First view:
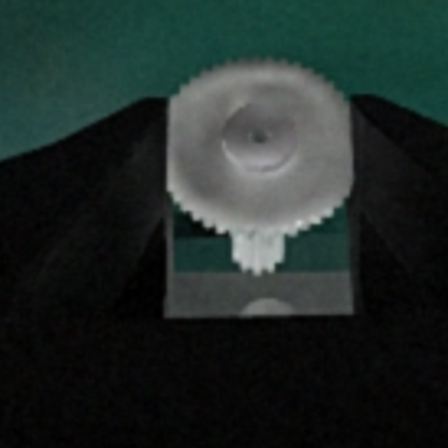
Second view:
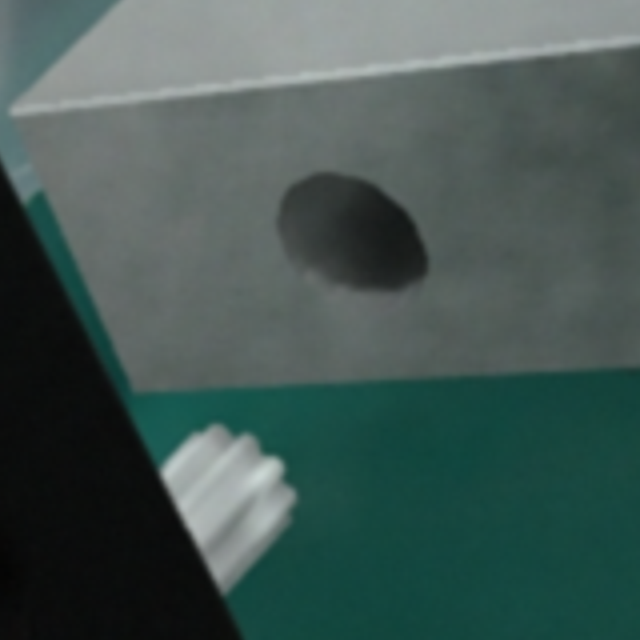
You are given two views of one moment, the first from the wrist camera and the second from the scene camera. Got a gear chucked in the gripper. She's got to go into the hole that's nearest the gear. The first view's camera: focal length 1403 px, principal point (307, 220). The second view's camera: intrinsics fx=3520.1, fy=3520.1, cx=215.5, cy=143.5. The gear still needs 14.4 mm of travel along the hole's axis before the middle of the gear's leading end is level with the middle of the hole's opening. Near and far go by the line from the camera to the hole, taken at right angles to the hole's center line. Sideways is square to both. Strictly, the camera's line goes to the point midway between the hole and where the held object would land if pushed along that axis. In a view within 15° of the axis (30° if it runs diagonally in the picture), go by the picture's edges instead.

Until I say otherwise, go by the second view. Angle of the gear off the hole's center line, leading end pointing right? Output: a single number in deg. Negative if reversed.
3

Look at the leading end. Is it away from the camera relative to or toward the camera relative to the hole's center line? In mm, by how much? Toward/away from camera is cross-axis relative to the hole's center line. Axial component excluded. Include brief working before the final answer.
The second view: leading end at (241, 478), hole at (351, 244)
The first view: leading end at (258, 252), hole at (268, 327)
Let g be the gap along the axis, d the offset away from the second view's camera, and s the offset to the right in the second view
s ≈ 3.1 mm
In the second view it looks 11.4 mm out along the axis: 0.7 g + 0.72 d - 0.01 s = 11.4
In the first view it looks 0.5 mm across the axis (right is positive): 0.91 d - 0.42 s = 0.5
Solving: g = 14.3 mm, d = 2.0 mm
=> 2.0 mm away
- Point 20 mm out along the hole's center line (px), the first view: (255, 259)
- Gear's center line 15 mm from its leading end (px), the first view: (259, 192)
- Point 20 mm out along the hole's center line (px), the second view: (148, 484)
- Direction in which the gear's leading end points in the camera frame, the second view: [0.54, -0.52, 0.66]
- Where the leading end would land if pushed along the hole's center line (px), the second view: (381, 307)
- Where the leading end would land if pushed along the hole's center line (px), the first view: (267, 301)
